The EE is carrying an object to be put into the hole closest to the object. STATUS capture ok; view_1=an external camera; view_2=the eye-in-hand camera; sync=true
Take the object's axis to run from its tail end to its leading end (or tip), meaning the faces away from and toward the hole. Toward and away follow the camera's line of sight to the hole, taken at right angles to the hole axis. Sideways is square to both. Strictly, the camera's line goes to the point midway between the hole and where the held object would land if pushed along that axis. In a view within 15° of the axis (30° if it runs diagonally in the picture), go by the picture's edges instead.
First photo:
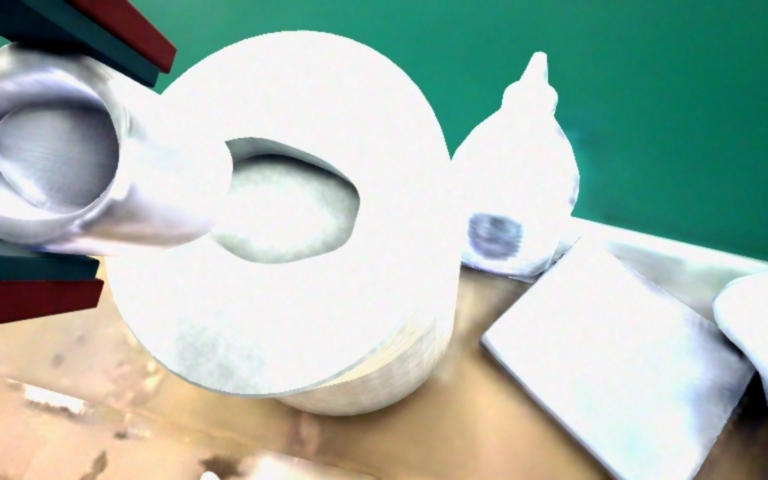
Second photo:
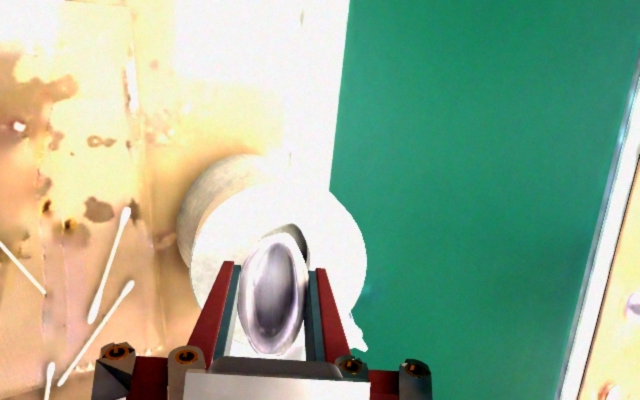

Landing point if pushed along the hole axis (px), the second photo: (267, 258)
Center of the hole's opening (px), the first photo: (261, 199)
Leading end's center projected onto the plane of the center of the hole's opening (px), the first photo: (231, 221)
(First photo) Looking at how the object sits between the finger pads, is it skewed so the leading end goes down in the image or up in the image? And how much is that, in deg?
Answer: 0°
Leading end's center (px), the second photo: (273, 285)
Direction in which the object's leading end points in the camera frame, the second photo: [-0.08, -0.11, 0.99]
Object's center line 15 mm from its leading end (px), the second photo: (272, 296)
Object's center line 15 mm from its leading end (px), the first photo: (23, 142)
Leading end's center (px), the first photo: (119, 171)
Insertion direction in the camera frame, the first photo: [0.24, 0.21, 0.95]
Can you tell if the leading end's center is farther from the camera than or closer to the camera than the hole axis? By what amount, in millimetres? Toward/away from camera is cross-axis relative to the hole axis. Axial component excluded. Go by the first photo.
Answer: Farther, 4.2 mm
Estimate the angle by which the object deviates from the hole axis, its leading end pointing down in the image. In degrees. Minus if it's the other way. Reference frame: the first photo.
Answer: -7
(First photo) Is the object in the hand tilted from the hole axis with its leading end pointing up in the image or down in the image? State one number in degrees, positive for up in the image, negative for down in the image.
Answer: +7
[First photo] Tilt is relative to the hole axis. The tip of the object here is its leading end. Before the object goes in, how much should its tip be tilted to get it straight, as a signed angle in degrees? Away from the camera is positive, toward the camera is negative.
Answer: +5°
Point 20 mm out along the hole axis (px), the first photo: (211, 169)
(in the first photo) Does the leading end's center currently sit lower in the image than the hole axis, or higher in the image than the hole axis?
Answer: Lower
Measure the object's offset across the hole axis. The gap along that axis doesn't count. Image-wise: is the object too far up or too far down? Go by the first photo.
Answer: Too far down
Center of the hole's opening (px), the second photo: (280, 269)
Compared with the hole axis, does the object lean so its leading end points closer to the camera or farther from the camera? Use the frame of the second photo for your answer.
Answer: Farther
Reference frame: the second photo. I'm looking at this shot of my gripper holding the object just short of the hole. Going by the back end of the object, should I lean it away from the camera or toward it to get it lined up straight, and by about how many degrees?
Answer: Away from the camera, 8°
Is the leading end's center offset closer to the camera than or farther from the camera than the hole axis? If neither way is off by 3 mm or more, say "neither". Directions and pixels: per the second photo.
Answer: Closer
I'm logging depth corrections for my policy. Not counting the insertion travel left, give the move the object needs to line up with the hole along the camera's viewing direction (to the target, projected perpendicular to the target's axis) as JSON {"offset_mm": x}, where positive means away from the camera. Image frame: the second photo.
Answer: {"offset_mm": 7.3}
